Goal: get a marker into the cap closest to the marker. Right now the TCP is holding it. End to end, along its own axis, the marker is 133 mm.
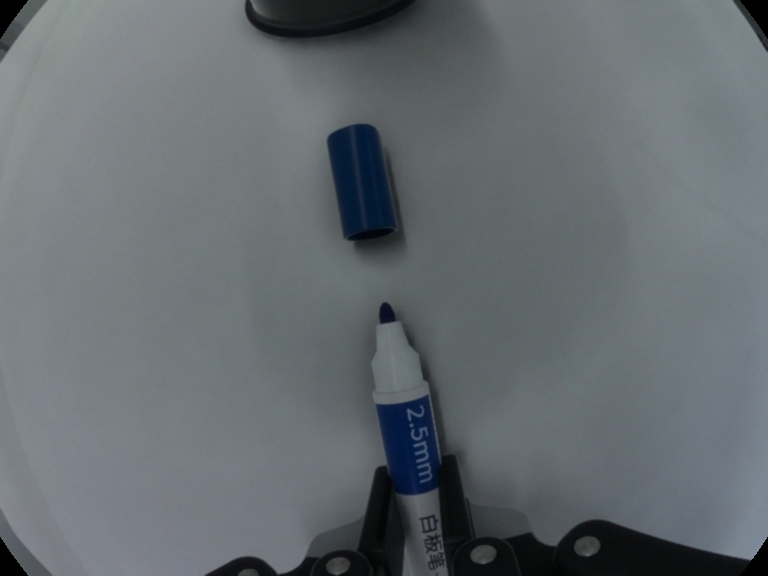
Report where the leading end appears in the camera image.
[384, 302]

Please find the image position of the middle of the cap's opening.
[371, 234]

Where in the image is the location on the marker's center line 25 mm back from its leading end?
[400, 389]

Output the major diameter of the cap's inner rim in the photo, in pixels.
47 px

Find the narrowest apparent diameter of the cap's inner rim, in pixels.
9 px

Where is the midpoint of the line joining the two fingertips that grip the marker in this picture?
[420, 484]

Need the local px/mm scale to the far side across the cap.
0.7

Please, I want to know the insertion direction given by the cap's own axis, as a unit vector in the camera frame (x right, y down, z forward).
[-0.18, -0.98, 0.02]

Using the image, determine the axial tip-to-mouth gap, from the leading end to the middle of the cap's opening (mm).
19.8 mm

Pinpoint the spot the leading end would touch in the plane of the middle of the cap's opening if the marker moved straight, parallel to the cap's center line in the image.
[371, 233]

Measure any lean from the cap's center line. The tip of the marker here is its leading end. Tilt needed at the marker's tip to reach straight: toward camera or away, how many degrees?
Toward, 7°

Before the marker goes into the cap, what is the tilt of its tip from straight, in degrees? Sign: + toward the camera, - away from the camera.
-7°

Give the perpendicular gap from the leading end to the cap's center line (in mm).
1.9 mm
